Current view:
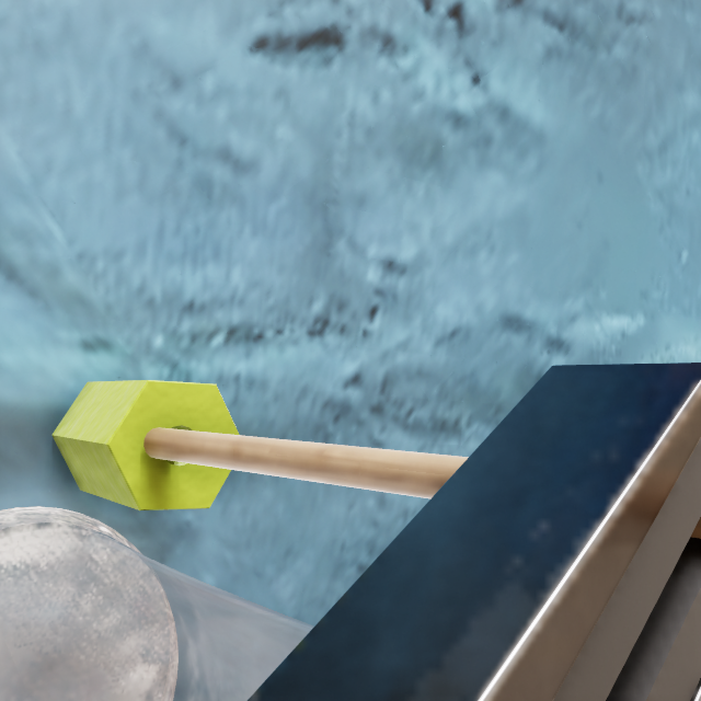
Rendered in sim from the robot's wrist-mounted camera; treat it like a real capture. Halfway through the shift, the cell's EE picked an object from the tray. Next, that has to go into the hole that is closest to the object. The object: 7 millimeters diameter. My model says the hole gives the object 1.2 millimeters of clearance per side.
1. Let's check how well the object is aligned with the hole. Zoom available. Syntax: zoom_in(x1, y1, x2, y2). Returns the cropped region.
zoom_in(80, 380, 220, 520)
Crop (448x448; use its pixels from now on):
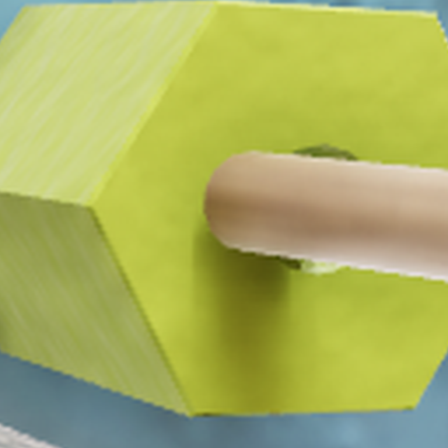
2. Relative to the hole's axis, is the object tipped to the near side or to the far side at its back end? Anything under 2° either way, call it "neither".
Far side
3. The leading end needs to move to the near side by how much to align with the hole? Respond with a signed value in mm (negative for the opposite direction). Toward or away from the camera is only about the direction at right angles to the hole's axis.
-6.1
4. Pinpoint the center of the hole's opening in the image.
(319, 209)
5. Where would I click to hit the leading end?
(243, 200)
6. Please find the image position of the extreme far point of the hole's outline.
(379, 217)
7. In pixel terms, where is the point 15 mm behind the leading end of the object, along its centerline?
(355, 214)
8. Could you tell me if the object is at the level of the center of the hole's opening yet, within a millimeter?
Yes
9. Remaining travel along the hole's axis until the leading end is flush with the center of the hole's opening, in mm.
0.7 mm
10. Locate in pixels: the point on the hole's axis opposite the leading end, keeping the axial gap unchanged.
(323, 209)
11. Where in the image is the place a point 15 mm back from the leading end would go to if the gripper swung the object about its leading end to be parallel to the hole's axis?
(325, 212)
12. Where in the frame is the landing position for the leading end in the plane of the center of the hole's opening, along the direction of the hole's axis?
(239, 199)
